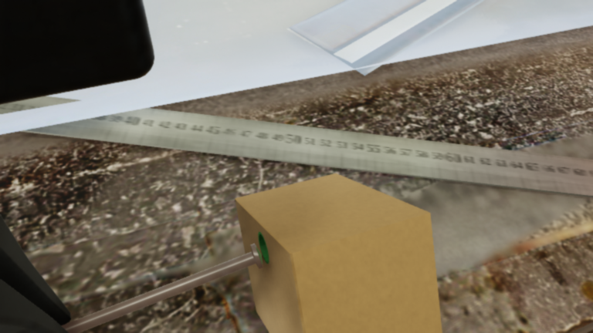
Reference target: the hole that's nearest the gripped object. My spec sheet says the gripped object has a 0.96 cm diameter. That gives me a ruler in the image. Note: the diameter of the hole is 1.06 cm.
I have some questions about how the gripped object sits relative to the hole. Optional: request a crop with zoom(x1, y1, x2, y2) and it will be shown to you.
zoom(170, 170, 310, 310)
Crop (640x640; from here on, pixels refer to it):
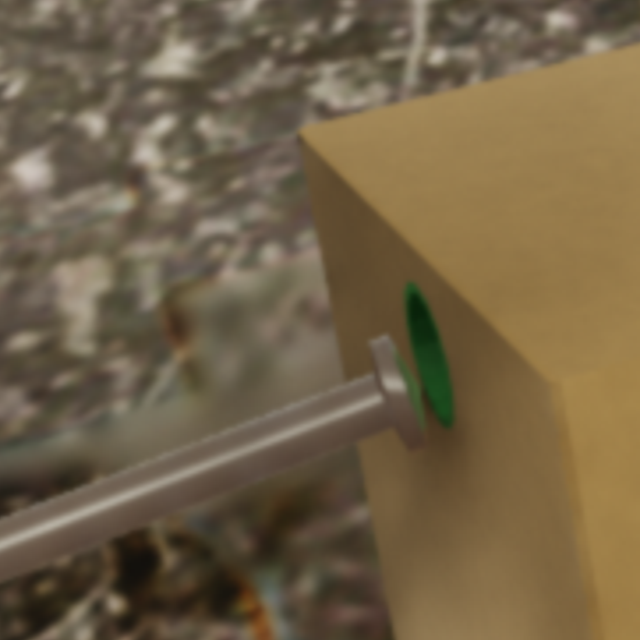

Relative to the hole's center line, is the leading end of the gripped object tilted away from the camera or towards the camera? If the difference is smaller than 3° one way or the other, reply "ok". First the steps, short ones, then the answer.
If it were straight, the gripped object would be seen about 79° from end-on
It's seen about 90° from end-on
Its rear end leans 90 - 79 = 11° away from the camera, so its leading end points towards the camera
Answer: Towards

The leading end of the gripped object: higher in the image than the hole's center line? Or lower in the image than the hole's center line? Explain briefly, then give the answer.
Leading end at (419, 386), hole at (428, 355)
Gap along the axis ≈ 1.2 mm
Pushed straight in, it lands at (433, 382)
Its miss has a component of 27.7 px down in the image
Scale that way ≈ 12.57 px/mm
Offset = 27.7 / 12.57 = 2.2 mm
Answer: Lower

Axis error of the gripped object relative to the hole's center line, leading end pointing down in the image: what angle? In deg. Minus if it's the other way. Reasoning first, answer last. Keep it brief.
Leading end at (419, 386)
30 mm back along its center line: (61, 526)
If it were straight, that would be at (46, 494)
The difference has a component of 35.8 px down in the image
At about 13.08 px/mm, that's 35.8 / 13.08 = 2.7 mm
Its rear end leans asin(2.7 / 30) = 5° that way, so its leading end points up in the image
Answer: -5
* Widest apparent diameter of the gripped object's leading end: 119 px
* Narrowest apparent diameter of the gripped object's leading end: 1 px
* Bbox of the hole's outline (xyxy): [408, 292, 450, 418]
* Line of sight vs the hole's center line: 78°
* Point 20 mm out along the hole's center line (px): (184, 425)
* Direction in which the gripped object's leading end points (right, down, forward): [0.93, -0.35, 0.12]
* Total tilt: 13°
